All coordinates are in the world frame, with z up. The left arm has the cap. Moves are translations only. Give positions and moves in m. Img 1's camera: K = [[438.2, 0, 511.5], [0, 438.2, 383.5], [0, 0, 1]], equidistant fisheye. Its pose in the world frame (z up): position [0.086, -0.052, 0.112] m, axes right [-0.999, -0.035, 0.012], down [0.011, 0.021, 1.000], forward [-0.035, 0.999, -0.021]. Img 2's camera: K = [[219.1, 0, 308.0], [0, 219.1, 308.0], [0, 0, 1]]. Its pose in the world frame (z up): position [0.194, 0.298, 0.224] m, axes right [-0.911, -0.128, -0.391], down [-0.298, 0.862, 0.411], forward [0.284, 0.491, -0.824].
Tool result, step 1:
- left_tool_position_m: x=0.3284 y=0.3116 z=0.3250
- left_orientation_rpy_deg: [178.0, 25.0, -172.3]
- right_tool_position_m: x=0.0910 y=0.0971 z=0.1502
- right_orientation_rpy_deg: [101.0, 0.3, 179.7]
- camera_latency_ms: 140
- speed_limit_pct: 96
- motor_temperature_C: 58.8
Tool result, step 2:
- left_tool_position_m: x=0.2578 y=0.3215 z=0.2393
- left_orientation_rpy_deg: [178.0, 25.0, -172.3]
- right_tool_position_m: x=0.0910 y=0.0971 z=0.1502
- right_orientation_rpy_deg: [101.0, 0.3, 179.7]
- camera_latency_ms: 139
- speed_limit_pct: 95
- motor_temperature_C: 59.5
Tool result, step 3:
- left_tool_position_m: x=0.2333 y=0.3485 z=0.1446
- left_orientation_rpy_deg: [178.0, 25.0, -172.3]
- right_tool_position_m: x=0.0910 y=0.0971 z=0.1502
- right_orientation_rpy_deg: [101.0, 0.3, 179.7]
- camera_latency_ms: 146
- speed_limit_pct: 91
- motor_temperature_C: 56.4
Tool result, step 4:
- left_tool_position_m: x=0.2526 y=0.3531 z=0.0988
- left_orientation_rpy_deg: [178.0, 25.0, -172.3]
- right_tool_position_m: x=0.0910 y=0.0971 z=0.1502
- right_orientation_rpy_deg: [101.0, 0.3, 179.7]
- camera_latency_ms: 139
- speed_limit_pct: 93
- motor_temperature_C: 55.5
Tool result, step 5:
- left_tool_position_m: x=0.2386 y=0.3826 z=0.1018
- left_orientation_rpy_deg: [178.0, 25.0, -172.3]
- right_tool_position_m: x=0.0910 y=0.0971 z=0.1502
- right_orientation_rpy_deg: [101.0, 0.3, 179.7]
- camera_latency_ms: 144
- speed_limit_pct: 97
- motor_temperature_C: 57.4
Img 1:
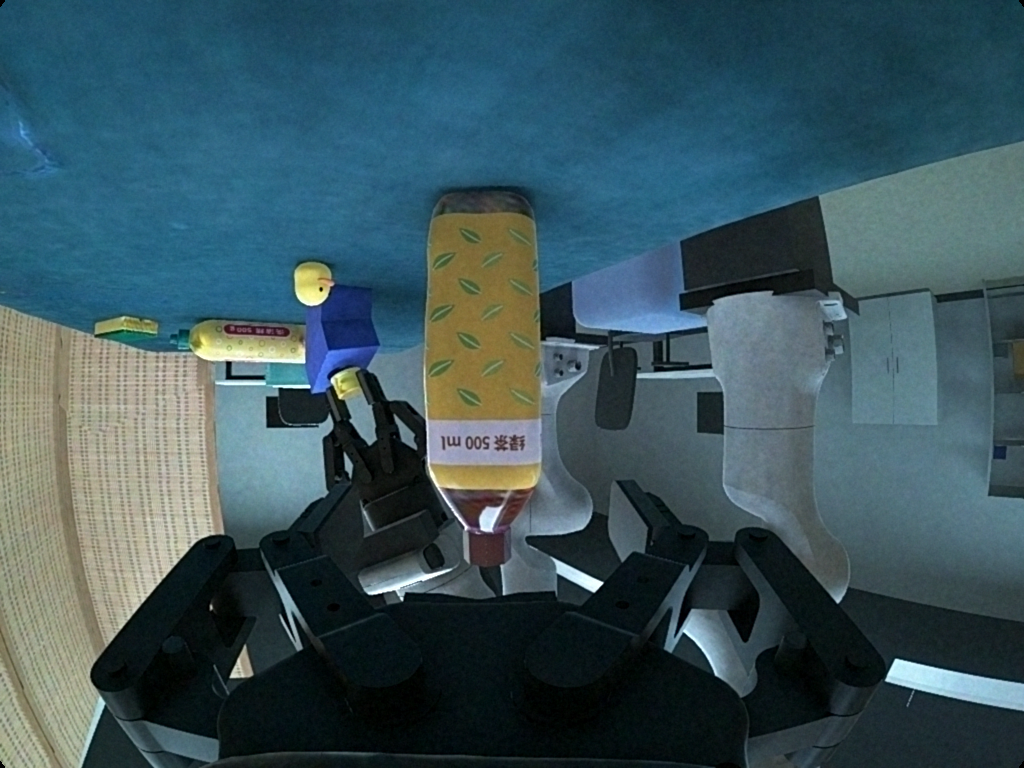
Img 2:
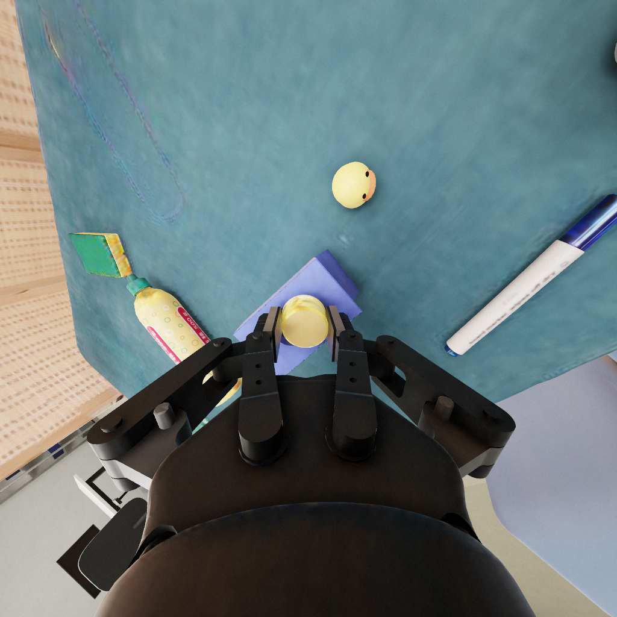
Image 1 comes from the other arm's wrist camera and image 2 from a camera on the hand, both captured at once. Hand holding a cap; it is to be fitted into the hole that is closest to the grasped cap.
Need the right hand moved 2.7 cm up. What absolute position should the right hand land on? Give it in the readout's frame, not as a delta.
x=0.0910 y=0.0971 z=0.1772
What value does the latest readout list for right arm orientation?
[101.0, 0.3, 179.7]
